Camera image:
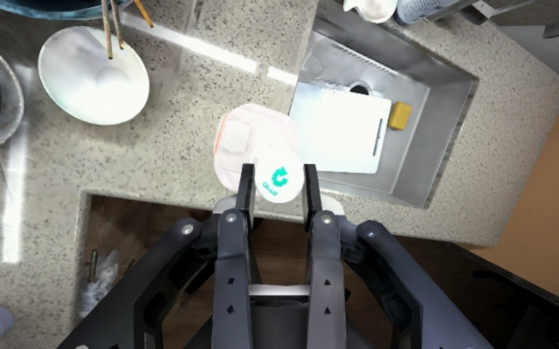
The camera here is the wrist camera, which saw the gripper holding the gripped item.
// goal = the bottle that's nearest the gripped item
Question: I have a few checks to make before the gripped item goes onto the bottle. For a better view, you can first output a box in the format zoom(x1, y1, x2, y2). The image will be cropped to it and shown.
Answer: zoom(220, 120, 320, 220)
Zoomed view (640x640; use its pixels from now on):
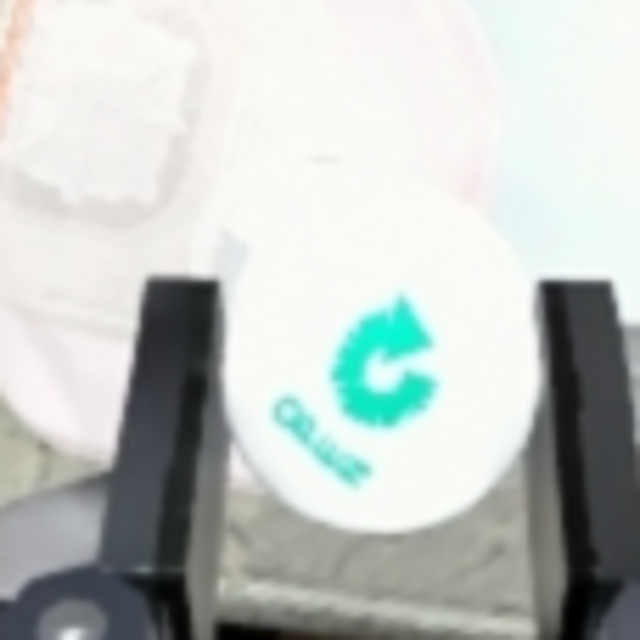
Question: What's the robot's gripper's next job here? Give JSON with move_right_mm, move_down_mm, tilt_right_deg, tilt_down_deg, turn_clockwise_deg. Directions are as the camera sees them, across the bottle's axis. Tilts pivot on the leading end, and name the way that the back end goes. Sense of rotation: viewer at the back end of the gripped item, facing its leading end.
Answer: {"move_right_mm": 0.1, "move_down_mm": -2.6, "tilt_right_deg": 17, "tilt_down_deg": 1, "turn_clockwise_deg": 0}
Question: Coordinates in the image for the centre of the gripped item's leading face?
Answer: (382, 331)
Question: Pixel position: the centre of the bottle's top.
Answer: (367, 296)
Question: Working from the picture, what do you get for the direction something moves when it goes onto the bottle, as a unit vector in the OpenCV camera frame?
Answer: [-0.29, -0.24, 0.93]
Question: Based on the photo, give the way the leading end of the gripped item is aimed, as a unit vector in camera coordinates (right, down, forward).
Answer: [-0.01, -0.24, 0.97]
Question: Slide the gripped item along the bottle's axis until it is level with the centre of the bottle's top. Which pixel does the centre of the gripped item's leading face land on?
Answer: (366, 318)
